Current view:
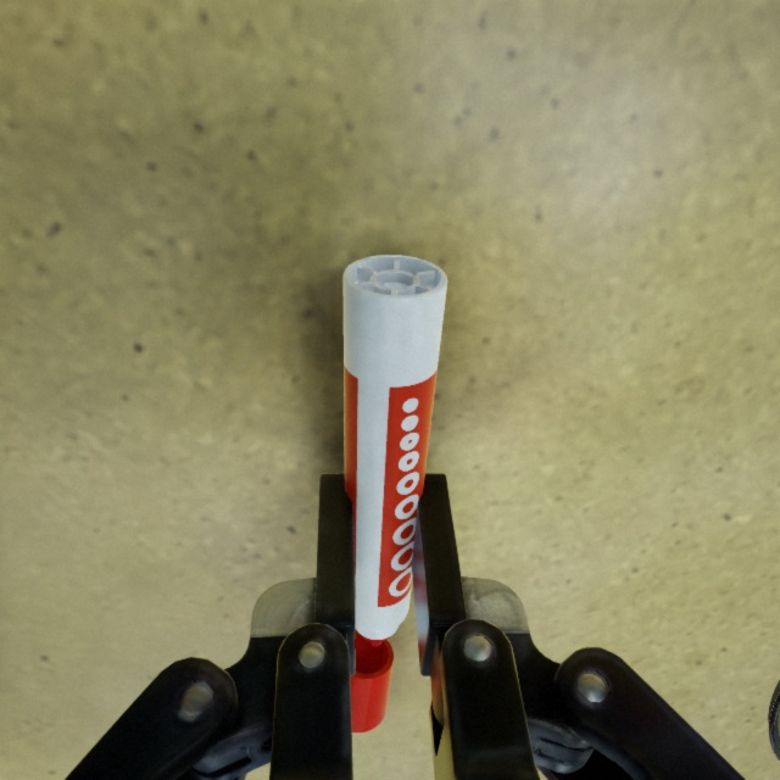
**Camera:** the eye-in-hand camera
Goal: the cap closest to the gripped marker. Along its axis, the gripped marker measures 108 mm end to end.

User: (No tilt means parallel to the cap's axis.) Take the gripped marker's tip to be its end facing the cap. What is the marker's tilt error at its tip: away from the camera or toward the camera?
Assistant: The tip is off by 6.4° away from the camera.
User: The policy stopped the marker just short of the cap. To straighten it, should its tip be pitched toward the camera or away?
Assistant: Its tip should be pitched toward the camera.
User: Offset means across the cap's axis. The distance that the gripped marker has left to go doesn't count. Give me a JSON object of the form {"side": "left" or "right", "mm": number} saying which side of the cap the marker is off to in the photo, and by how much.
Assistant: {"side": "right", "mm": 2.3}
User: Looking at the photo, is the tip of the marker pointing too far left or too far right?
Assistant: It's pointing too far right.
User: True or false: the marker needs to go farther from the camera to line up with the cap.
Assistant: True
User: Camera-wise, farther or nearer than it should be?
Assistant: Nearer
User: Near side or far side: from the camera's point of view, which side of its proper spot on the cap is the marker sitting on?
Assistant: Near side
